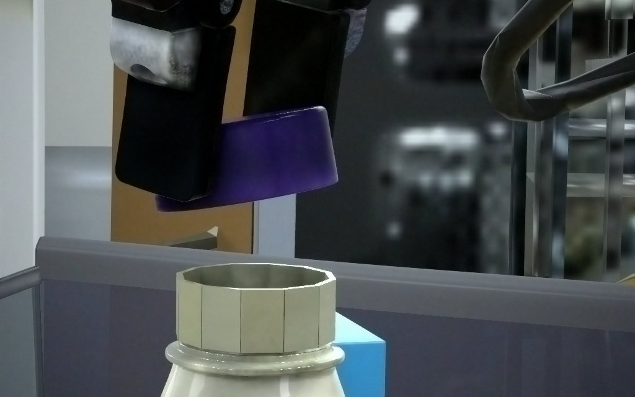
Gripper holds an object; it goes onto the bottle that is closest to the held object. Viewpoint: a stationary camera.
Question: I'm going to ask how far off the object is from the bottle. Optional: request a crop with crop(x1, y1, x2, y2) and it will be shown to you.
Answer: crop(120, 60, 420, 360)
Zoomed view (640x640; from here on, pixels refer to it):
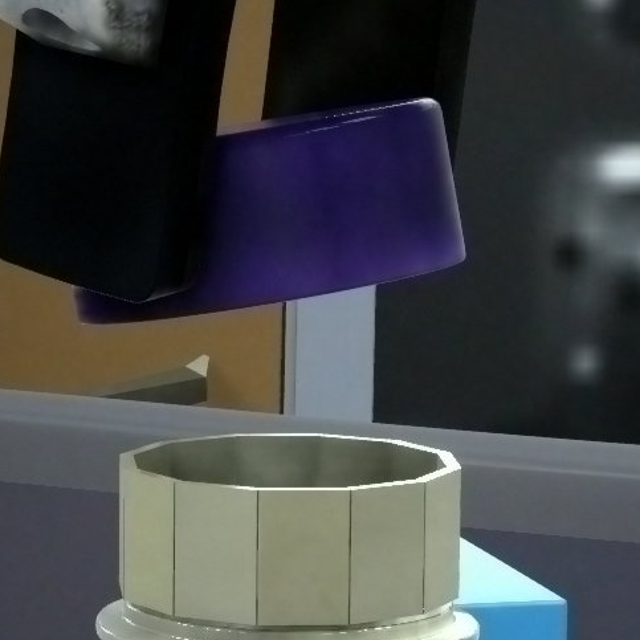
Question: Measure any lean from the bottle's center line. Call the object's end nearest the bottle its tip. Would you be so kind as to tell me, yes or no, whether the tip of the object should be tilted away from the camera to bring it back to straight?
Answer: Yes
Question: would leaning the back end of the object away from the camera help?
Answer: no
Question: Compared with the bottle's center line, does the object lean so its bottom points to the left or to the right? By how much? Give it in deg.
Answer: right, 11°
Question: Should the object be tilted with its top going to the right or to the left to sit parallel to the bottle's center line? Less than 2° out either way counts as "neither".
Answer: right
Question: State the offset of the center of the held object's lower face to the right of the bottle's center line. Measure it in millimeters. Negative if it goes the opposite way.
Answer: -1.8
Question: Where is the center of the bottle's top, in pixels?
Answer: (288, 460)
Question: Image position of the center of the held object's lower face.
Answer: (273, 292)
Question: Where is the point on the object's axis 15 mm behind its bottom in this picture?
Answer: (249, 152)
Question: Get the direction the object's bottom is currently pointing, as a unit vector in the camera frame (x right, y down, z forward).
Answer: [0.17, 0.98, 0.06]
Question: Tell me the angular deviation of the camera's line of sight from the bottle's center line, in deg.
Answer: 80°
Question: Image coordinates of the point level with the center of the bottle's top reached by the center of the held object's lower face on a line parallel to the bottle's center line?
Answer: (271, 458)
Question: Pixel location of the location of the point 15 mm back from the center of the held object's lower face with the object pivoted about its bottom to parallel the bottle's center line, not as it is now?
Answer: (276, 150)
